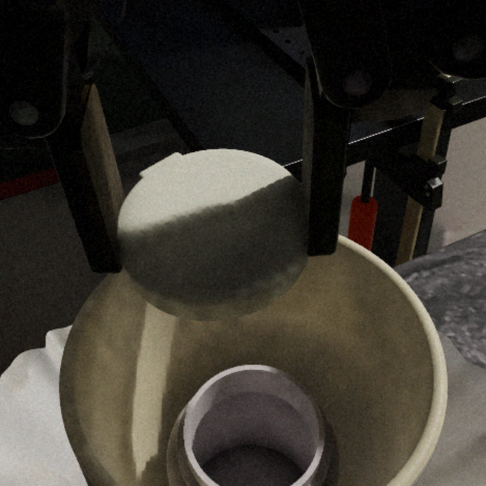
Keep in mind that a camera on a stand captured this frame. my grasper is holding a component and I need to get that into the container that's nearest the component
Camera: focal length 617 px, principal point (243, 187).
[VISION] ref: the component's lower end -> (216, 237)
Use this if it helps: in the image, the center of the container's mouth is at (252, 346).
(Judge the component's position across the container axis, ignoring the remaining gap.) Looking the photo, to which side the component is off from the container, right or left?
Left

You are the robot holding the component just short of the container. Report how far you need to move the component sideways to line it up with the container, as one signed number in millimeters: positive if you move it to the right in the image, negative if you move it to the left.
+7 mm

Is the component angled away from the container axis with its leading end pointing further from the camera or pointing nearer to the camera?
Further

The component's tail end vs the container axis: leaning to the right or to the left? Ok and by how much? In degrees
Left, 3°

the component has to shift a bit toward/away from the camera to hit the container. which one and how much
toward, 17 mm
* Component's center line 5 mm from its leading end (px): (213, 224)
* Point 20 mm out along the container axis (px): (249, 288)
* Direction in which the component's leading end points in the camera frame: [0.07, 0.67, 0.74]
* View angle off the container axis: 35°
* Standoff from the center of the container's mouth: 18 mm
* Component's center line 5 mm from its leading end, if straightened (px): (214, 222)
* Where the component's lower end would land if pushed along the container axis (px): (220, 288)
